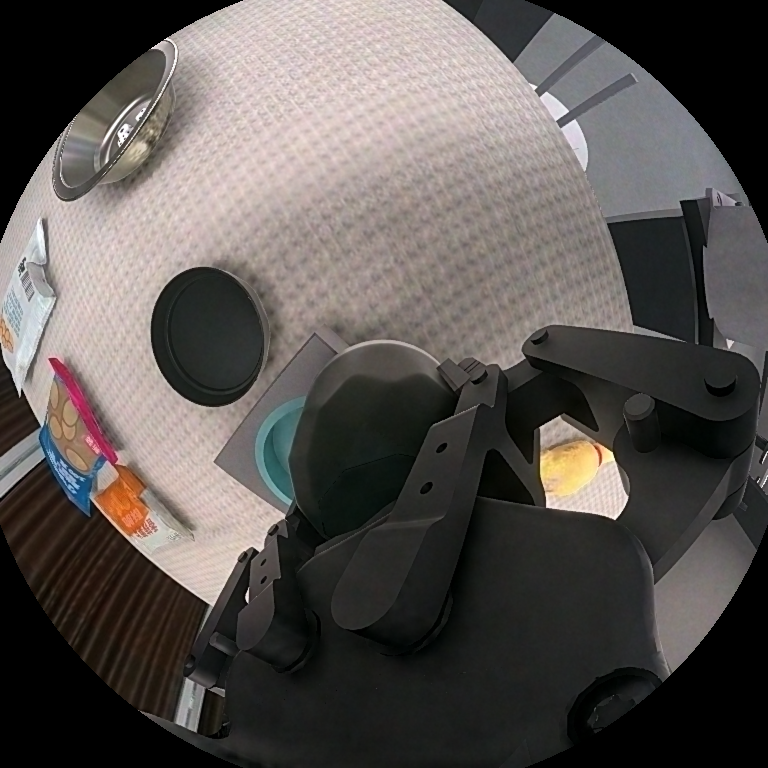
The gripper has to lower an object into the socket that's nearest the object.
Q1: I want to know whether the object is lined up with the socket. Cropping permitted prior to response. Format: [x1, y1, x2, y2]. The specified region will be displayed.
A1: [170, 170, 550, 550]
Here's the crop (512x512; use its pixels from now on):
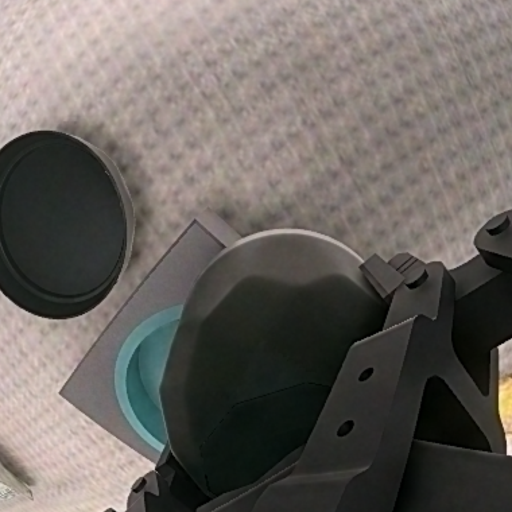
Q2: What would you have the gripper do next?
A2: Shift the object 25.7 mm to the left and 37.3 mm away from the viewer. Then guide it straight in.
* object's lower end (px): (286, 331)
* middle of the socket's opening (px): (214, 399)
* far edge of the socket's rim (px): (212, 462)
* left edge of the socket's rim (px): (125, 387)
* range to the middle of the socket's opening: 16.2 cm
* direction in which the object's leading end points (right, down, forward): [-0.06, -0.36, 0.93]
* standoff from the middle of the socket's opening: 3.8 mm
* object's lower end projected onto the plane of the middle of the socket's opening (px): (286, 327)
